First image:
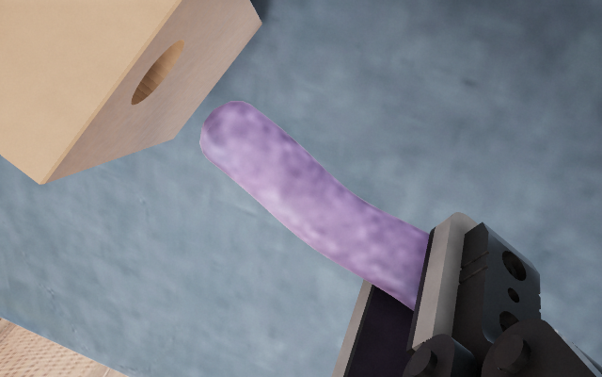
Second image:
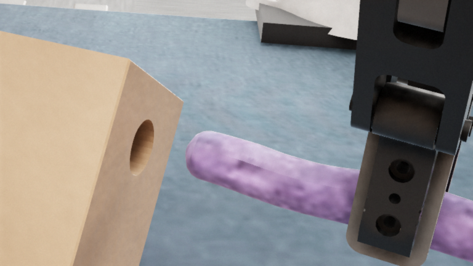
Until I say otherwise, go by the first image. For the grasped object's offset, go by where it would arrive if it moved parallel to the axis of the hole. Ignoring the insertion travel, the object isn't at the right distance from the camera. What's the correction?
Move it farther from the camera.

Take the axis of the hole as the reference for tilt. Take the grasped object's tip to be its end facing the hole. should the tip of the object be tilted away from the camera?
yes
